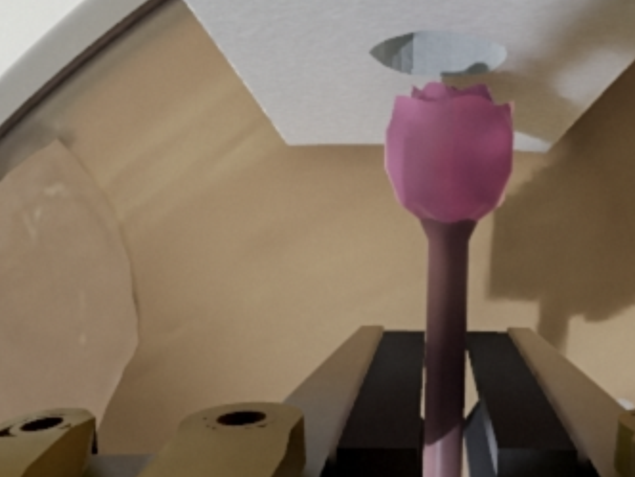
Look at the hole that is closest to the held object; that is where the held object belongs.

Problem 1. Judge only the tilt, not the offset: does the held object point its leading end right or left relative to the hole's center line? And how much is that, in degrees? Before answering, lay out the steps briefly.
Leading end at [452, 84]
50 mm back along its center line: [445, 376]
If it were straight, that would be at [442, 392]
The difference has a component of 3.1 px right
At about 6.02 px/mm, that's 3.1 / 6.02 = 0.5 mm
Its tail end leans asin(0.5 / 50) = 1° that way, so its leading end points left
=> left, 1 deg
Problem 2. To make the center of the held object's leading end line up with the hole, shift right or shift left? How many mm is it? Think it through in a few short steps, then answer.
Leading end at [452, 84], hole at [439, 55]
Gap along the axis ≈ 4.4 mm
Pushed straight in, it lands at [452, 59]
Its miss has a component of 13.8 px right
Scale that way ≈ 6.43 px/mm
Offset = 13.8 / 6.43 = 2.1 mm
=> left, 2.1 mm
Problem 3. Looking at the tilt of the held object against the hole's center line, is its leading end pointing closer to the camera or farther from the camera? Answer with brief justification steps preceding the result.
If it were straight, the held object would be seen about 71° from end-on
It's seen about 86° from end-on
Its tail end leans 86 - 71 = 15° farther from the camera, so its leading end points closer to the camera
=> closer
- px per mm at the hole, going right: 6.5
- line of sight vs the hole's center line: 69 deg
